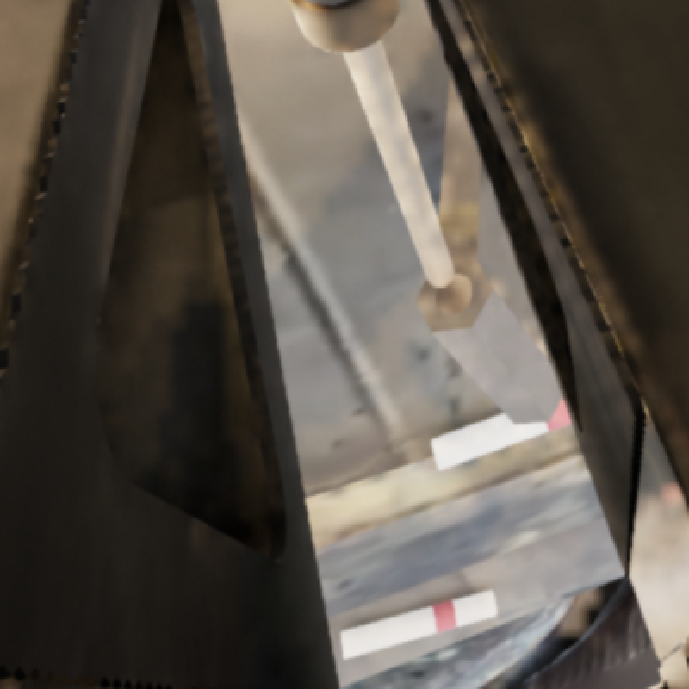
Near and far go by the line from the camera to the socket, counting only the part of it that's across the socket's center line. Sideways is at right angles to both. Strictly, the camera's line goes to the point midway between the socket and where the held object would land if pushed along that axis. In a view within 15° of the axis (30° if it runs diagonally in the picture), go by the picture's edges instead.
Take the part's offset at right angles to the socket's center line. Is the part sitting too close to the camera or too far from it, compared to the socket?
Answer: Too far

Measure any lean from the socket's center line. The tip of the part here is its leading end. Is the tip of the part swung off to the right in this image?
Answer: No.

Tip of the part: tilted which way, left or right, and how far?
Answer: 6.9° to the left

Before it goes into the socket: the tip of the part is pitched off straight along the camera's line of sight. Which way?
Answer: Away from the lens

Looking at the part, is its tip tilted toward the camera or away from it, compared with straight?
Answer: away

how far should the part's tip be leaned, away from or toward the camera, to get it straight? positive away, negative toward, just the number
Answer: -12.1°
